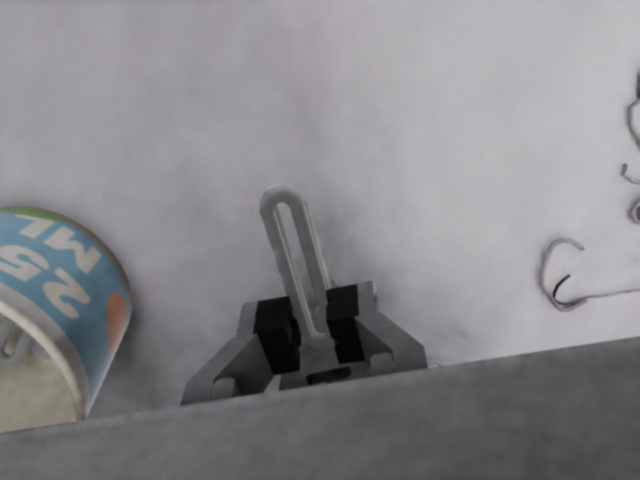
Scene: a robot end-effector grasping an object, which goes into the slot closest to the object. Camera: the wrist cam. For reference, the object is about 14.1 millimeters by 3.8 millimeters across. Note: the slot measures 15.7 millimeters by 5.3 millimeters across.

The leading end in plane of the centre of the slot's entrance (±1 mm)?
No
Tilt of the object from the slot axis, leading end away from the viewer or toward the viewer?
Away
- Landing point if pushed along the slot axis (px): (331, 365)
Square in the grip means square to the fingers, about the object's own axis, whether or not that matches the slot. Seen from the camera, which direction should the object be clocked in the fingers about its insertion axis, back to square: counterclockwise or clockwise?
counterclockwise
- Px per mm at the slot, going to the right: 3.0
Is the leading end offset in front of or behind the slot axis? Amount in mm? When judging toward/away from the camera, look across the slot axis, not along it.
Behind, 4.6 mm
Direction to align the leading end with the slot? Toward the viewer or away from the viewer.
Toward
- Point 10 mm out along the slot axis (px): (319, 351)
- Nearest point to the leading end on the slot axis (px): (321, 357)
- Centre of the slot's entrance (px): (328, 375)
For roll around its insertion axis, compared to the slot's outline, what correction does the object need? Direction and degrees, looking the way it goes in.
Counterclockwise 10°
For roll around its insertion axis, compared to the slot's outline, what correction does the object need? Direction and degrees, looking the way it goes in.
Counterclockwise 10°
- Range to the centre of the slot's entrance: 18.8 cm
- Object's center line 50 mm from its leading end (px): (286, 216)
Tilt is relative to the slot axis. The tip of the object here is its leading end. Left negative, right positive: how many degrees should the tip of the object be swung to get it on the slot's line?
3°
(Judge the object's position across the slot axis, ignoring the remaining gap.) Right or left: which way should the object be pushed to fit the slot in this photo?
It should be pushed to the left.
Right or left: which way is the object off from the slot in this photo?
It's off to the right.
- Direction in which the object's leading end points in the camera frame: [0.22, 0.84, 0.49]
